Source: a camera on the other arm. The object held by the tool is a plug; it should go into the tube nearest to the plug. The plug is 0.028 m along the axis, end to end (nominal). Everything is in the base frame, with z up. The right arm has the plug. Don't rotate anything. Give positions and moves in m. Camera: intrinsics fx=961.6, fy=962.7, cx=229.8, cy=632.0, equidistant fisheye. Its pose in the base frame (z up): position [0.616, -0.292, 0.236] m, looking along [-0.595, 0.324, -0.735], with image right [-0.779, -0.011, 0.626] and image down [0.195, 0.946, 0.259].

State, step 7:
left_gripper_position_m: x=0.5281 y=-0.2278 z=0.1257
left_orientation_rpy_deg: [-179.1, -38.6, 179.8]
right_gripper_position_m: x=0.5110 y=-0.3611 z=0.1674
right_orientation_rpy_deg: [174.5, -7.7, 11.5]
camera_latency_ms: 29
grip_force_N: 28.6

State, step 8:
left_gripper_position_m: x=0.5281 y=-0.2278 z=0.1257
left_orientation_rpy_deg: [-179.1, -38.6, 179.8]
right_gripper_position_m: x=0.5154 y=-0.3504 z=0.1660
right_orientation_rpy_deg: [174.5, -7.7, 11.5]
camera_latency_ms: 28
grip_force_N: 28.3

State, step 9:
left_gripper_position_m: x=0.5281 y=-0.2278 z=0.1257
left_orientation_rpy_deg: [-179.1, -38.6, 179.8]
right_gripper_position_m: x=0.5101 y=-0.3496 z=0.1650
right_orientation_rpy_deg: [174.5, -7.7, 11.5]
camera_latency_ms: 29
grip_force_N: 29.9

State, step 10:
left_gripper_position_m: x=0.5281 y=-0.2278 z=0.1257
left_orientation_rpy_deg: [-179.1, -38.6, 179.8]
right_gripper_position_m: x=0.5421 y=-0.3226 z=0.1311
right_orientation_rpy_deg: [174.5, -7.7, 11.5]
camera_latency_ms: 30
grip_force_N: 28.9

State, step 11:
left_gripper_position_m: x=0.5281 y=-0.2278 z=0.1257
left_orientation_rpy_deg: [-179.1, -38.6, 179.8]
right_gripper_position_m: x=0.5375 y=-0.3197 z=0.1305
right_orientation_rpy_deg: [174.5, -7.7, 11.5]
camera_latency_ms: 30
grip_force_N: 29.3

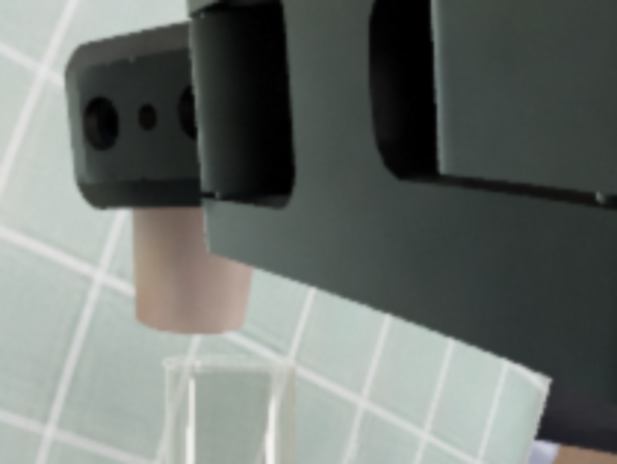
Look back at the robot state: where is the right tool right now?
x=0.5375 y=-0.3197 z=0.1305

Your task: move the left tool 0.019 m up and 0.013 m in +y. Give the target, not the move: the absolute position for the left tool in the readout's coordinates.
x=0.5281 y=-0.2148 z=0.1447

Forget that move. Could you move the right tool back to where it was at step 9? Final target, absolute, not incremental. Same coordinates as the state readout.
x=0.5101 y=-0.3496 z=0.1650
